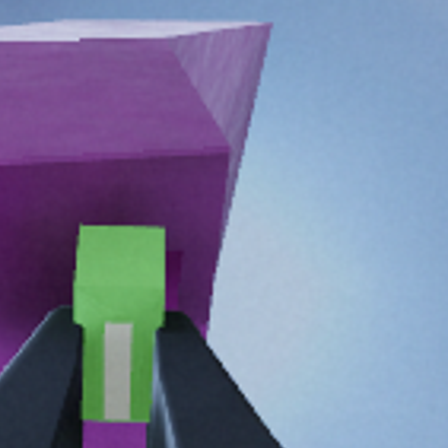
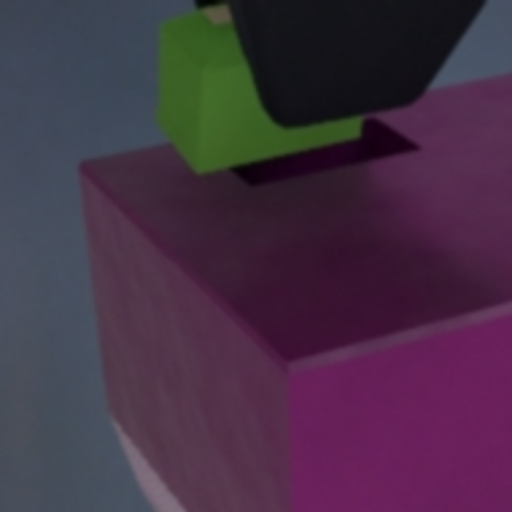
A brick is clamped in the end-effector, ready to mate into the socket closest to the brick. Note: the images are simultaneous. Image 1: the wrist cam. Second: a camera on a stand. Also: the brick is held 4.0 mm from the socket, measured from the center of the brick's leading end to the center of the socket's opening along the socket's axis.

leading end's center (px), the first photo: (120, 294)
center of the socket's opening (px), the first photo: (131, 323)
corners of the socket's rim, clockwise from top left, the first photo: (91, 256), (183, 249), (168, 383), (83, 391)
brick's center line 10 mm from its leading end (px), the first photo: (118, 359)
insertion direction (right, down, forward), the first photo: [-0.26, -0.48, 0.84]
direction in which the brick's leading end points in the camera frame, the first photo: [-0.02, -0.50, 0.87]
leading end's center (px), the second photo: (259, 130)
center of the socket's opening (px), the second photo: (315, 150)
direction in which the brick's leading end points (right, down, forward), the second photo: [-0.11, 0.66, 0.74]
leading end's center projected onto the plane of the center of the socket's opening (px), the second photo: (261, 173)
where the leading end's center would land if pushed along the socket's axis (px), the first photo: (112, 271)
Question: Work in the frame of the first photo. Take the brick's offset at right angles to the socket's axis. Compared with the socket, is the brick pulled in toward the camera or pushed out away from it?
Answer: Pulled in
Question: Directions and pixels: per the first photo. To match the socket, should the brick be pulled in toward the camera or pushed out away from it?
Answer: Pushed out
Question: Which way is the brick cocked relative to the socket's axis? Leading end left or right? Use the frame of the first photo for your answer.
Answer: right
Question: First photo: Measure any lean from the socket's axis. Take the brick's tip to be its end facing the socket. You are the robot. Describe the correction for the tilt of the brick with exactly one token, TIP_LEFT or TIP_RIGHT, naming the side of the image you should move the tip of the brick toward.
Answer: TIP_LEFT
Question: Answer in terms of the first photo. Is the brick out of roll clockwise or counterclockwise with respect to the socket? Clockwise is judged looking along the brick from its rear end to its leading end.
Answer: counterclockwise
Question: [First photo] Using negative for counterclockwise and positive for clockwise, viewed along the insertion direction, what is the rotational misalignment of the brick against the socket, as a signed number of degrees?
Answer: -3°
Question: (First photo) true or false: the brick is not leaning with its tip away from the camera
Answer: false
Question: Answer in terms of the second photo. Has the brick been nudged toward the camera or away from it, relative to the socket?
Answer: Toward it
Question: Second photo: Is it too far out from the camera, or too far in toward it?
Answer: Too far in toward the camera, 5.2 mm.
